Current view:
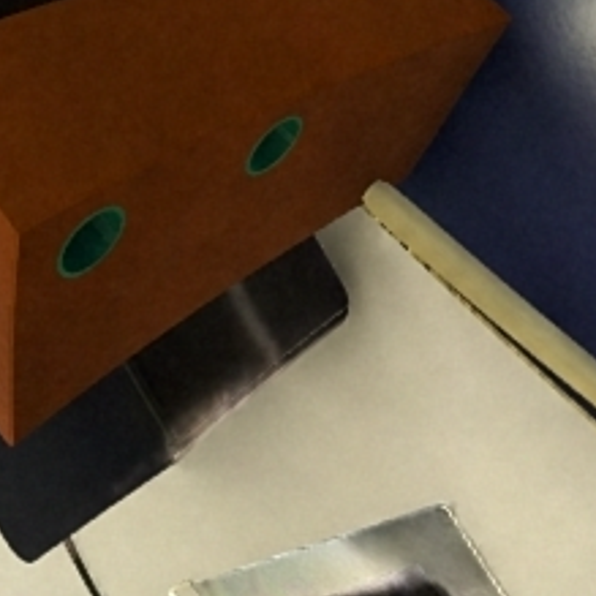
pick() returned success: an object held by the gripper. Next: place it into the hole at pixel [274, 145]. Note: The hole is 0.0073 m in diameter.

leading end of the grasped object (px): (371, 190)
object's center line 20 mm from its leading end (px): (482, 288)
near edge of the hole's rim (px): (264, 137)
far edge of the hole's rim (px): (283, 154)
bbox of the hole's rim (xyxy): [249, 119, 298, 171]
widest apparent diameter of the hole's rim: 67 px
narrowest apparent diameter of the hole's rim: 25 px
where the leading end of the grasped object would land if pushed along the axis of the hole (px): (340, 159)
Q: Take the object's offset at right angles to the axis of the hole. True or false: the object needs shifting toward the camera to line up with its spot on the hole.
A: True
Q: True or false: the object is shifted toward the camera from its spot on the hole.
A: False
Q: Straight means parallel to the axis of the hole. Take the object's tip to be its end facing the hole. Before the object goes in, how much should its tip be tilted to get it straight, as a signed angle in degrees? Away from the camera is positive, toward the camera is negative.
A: +3°
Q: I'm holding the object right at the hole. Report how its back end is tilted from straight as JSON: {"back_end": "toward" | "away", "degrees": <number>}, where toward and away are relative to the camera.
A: {"back_end": "away", "degrees": 3}
